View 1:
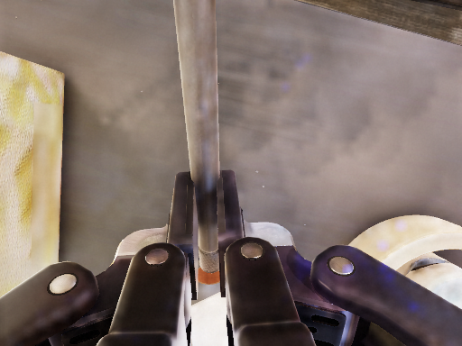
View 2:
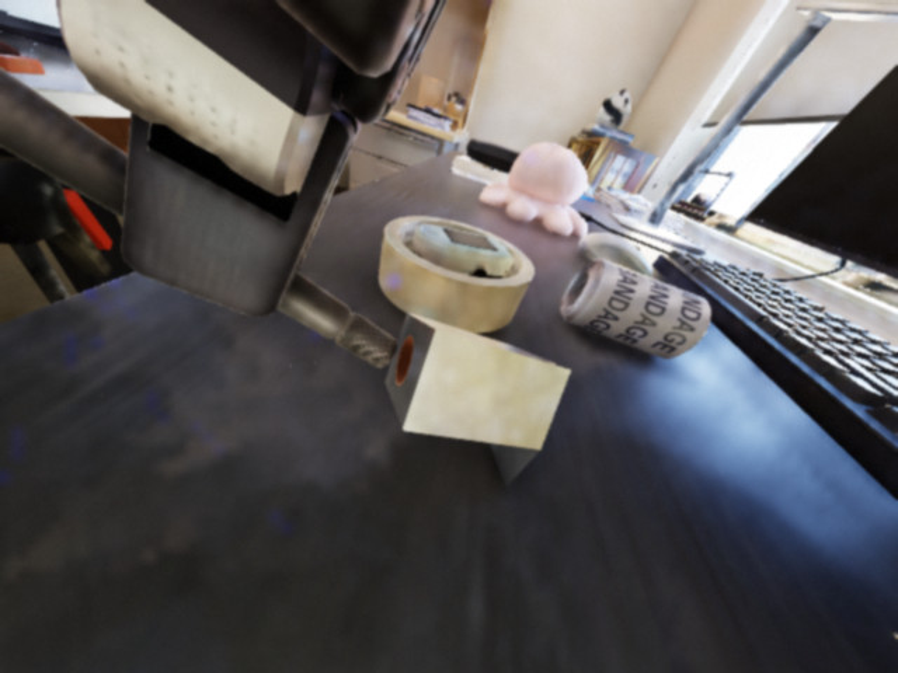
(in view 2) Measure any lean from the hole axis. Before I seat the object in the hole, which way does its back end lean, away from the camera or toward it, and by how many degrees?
Toward the camera, by 14 degrees.
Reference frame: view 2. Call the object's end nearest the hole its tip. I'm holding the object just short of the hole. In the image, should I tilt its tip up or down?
Up
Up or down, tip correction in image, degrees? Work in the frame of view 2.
Up 17°
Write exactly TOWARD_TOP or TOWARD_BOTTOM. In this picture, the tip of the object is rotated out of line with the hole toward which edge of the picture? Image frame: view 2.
TOWARD_BOTTOM
